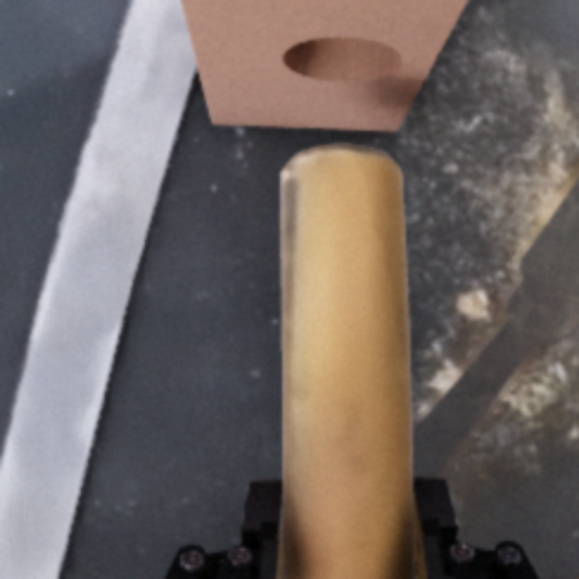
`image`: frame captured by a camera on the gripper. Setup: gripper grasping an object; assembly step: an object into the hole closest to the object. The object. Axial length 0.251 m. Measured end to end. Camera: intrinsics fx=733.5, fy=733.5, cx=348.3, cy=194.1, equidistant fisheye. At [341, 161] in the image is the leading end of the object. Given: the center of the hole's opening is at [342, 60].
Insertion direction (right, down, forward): [0.02, -0.98, 0.21]
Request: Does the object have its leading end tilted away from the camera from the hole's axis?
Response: Yes
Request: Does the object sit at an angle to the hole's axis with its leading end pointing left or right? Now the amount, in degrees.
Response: 1.5° left
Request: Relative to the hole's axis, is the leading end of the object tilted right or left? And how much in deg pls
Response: 1.5° left
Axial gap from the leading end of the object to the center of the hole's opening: 29 mm
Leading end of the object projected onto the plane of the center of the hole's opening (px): [343, 60]
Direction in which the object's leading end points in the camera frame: [-0.01, -0.94, 0.34]
